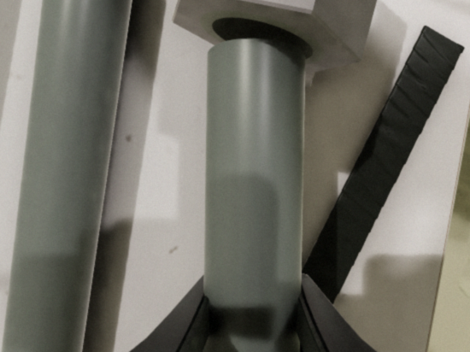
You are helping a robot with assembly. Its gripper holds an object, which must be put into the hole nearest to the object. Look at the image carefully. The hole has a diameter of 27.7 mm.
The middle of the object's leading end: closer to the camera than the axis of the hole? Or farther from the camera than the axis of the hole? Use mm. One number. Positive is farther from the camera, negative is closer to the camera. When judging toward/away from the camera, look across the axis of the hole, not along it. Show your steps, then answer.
Leading end at (256,57), hole at (263,41)
Gap along the axis ≈ 4.5 mm
Pushed straight in, it lands at (260,41)
Its miss has a component of 0.3 px farther from the camera
Scale that way ≈ 1.14 px/mm
Offset = 0.3 / 1.14 = 0.3 mm
So: 0.3
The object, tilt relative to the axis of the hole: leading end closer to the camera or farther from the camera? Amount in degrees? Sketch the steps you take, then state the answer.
If it were straight, the object would be seen about 76° from end-on
It's seen about 71° from end-on
Its rear end leans 76 - 71 = 5° closer to the camera, so its leading end points farther from the camera
So: 5° farther
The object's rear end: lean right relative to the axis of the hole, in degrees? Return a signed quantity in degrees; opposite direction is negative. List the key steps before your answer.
Leading end at (256,57)
50 mm back along its center line: (253,241)
If it were straight, that would be at (216,232)
The difference has a component of 37.2 px right
At about 3.58 px/mm, that's 37.2 / 3.58 = 10.4 mm
Its rear end leans asin(10.4 / 50) = 12° that way, so its leading end points left
So: 12
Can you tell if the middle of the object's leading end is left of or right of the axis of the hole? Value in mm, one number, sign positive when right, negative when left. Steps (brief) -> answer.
Leading end at (256,57), hole at (263,41)
Gap along the axis ≈ 4.5 mm
Pushed straight in, it lands at (260,41)
Its miss has a component of 2.5 px left
Scale that way ≈ 3.74 px/mm
Offset = 2.5 / 3.74 = 0.7 mm
So: -0.7
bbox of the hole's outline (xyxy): [212, 17, 313, 60]
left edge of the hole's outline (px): (212,27)
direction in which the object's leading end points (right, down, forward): [0.02, -1.00, -0.01]
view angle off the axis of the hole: 73°
